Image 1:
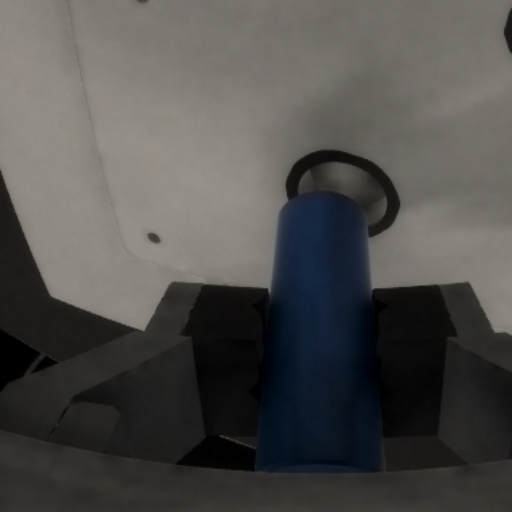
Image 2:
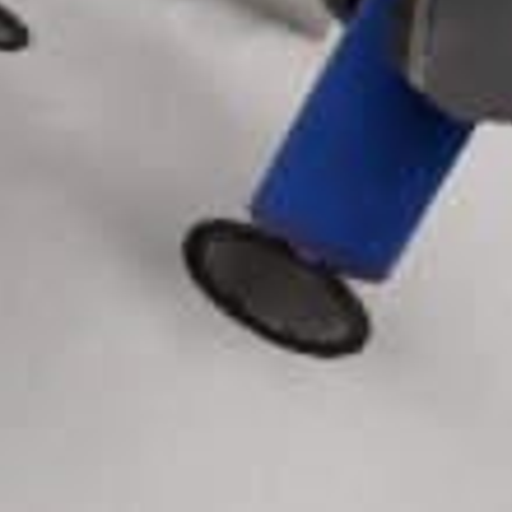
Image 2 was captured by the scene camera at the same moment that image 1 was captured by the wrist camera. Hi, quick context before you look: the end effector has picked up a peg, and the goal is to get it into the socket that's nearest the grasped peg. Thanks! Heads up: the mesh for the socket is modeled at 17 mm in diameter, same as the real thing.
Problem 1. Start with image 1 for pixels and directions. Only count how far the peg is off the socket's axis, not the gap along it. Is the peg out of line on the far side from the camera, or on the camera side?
On the far side from the camera, 0.9 mm.
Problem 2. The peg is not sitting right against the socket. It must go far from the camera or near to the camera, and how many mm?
Near to the camera, by 0.9 mm.
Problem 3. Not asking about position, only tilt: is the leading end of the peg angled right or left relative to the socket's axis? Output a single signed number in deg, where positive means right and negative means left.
-14
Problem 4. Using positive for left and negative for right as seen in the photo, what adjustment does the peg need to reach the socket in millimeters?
-1.8 mm
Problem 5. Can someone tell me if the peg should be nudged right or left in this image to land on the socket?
It should be nudged right.
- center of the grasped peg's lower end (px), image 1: (322, 222)
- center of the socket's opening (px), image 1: (342, 198)
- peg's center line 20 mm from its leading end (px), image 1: (321, 308)
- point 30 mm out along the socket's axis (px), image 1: (296, 319)
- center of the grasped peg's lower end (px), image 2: (315, 245)
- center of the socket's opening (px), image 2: (279, 285)
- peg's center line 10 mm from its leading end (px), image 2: (363, 158)
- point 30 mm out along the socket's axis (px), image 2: (430, 49)
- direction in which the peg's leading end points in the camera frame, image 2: [-0.50, 0.83, 0.27]
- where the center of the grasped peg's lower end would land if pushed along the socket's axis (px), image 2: (283, 297)
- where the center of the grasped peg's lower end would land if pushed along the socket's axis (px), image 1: (331, 198)
